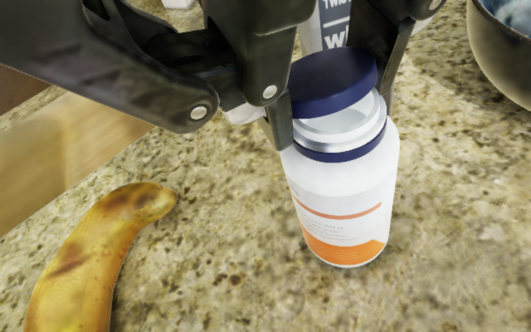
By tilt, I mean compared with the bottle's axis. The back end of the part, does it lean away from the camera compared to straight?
Yes
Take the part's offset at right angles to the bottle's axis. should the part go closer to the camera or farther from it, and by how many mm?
closer to the camera, 1.5 mm
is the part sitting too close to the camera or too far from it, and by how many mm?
too far from the camera, 1.5 mm
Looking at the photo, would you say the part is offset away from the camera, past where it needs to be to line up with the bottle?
Yes
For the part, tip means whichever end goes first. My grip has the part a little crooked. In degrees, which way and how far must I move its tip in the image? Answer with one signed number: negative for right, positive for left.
8°
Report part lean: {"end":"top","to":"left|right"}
{"end":"top","to":"left"}
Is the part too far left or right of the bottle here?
left
